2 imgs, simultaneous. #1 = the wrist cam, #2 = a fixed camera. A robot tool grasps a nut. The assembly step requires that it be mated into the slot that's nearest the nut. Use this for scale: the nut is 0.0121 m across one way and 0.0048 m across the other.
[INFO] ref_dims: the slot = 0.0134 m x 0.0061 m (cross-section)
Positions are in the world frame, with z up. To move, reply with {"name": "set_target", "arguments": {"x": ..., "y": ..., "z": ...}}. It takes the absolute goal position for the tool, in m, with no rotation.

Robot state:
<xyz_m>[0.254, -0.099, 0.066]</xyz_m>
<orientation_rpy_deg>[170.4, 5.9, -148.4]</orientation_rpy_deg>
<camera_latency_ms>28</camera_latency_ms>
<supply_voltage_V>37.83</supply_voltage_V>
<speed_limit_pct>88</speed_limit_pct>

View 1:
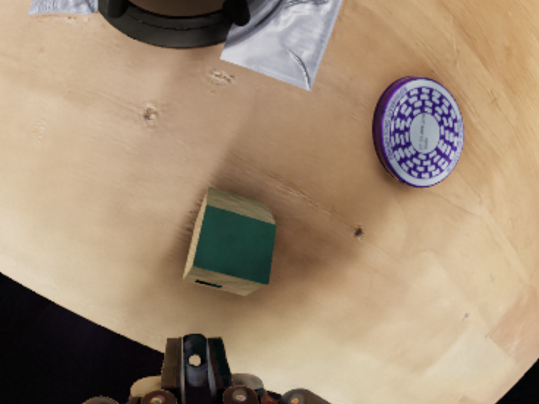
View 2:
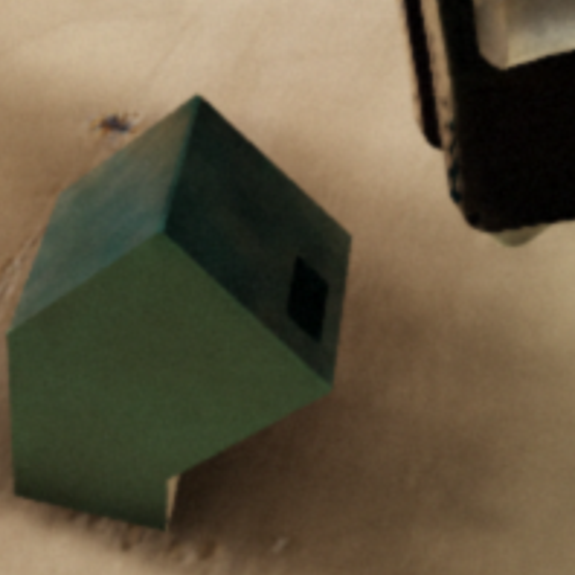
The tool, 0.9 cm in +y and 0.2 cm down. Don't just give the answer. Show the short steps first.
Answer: Now at [0.254, -0.099, 0.066]
Move by [0.000, 0.009, -0.002]
x: 0.254 + 0.000 = 0.254
y: -0.099 + 0.009 = -0.090
z: 0.066 - 0.002 = 0.064
Answer: {"name": "set_target", "arguments": {"x": 0.254, "y": -0.090, "z": 0.064}}
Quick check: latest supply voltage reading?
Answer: 37.83 V
